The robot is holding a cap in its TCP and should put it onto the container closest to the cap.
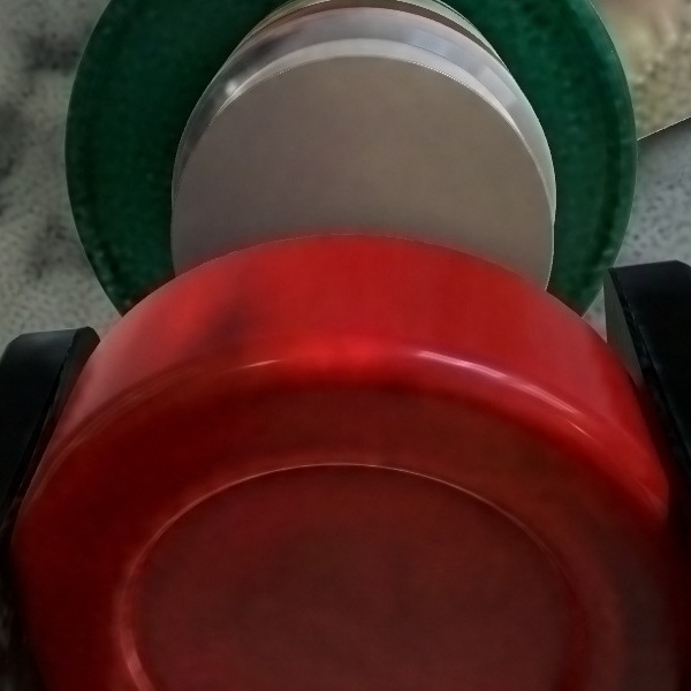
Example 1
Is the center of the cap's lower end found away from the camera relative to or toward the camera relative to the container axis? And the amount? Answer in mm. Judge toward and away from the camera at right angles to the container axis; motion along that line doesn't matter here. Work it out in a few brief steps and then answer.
Leading end at [353, 490], container at [360, 244]
Gap along the axis ≈ 33.8 mm
Pushed straight on, it lands at [359, 312]
Its miss has a component of 67.7 px away from the camera
Scale that way ≈ 9.14 px/mm
Offset = 67.7 / 9.14 = 7.4 mm
Final answer: 7.4 mm away
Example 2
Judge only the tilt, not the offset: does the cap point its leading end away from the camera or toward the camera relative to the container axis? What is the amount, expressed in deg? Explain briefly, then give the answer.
If it were straight, the cap would be seen about 31° from end-on
It's seen about 43° from end-on
Its tail end leans 43 - 31 = 12° away from the camera, so its leading end points toward the camera
Final answer: 12° toward
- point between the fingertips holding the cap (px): [355, 376]
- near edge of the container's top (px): [366, 52]
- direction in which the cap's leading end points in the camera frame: [0.07, -0.40, 0.91]
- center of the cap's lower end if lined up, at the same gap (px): [354, 396]
